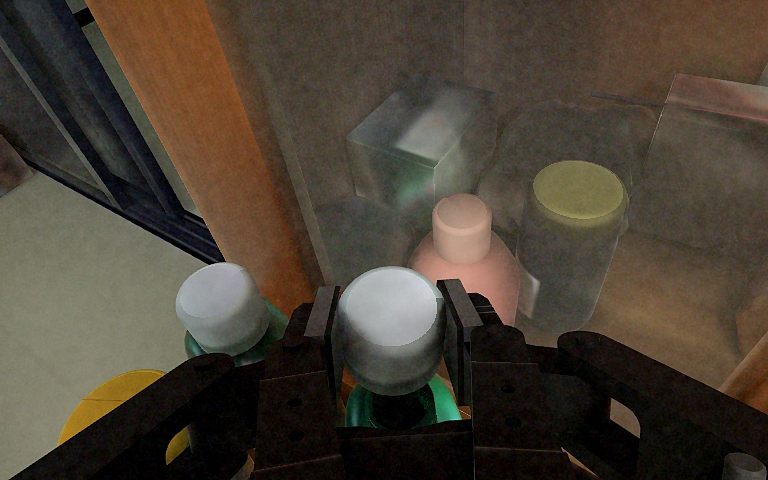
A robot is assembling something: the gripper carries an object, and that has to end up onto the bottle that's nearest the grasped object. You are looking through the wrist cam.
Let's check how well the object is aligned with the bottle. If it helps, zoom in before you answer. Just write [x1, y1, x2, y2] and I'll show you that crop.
[290, 240, 510, 460]
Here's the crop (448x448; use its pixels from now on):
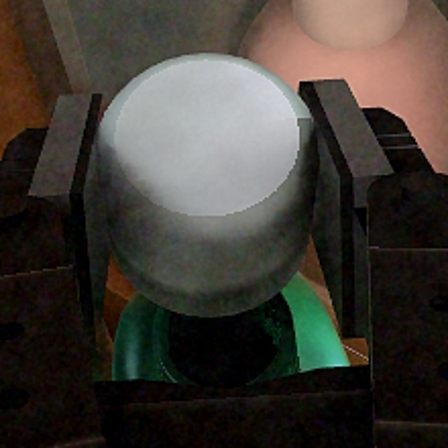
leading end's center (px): [209, 220]
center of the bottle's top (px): [222, 330]
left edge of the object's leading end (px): [108, 236]
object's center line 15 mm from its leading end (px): [207, 168]
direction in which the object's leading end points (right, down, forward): [0.03, 0.65, 0.76]
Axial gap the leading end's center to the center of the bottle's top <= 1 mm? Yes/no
no
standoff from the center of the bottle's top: 12.5 mm
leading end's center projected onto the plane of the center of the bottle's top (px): [216, 259]
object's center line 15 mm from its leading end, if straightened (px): [198, 166]
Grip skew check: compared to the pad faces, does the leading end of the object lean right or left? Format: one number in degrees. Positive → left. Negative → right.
+0.4
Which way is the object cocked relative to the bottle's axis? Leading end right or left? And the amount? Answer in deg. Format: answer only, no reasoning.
4.7 deg left
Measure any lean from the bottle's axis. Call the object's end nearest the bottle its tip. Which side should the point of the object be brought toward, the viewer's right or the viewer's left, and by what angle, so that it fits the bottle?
The viewer's right, 4.7°
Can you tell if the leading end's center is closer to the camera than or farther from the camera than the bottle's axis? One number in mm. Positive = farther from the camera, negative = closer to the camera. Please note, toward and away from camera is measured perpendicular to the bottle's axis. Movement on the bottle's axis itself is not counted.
+12.1
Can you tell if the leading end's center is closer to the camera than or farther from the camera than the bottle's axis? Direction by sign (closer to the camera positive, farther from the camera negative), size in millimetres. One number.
-12.1
